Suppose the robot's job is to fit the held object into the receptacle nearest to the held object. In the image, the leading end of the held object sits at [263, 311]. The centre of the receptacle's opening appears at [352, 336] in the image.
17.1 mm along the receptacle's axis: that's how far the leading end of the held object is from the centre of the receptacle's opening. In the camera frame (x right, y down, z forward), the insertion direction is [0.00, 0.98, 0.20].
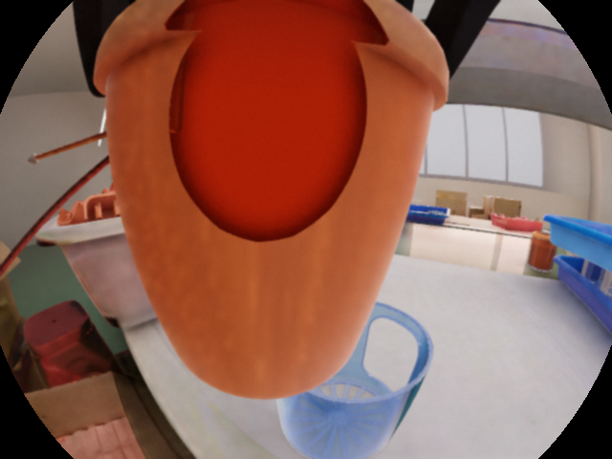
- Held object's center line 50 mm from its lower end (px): [269, 93]
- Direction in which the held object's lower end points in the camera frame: [-0.09, 0.91, 0.41]
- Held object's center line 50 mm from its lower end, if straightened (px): [258, 107]
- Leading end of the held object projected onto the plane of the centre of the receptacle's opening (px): [268, 358]
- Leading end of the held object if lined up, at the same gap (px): [357, 292]
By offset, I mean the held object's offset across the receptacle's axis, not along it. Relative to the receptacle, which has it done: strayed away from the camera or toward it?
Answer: toward
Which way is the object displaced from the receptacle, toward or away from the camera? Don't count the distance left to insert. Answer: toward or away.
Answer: toward
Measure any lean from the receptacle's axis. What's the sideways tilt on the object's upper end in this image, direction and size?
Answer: Right, 6°
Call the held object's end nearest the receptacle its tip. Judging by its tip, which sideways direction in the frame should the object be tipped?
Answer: Right
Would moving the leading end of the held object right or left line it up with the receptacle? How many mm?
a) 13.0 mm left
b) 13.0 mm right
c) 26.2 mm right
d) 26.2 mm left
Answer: c
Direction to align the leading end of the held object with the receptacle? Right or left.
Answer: Right
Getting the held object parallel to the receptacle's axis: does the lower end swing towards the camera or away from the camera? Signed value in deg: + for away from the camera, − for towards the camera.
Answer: -13
